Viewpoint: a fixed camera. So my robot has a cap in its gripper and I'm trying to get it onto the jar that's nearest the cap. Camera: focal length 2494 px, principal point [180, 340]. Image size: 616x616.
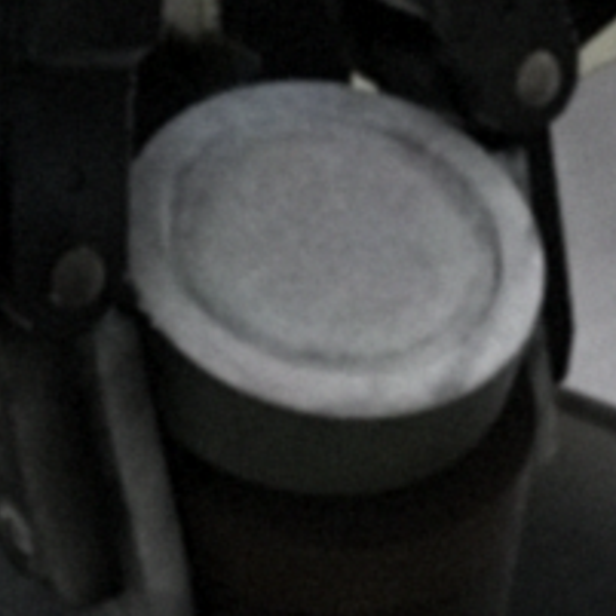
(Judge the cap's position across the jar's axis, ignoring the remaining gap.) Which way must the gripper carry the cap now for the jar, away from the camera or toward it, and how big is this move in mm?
Toward the camera, 3.0 mm.
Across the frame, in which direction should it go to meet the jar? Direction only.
right
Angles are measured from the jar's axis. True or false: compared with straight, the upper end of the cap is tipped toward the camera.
True
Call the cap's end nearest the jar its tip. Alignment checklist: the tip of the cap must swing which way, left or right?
right
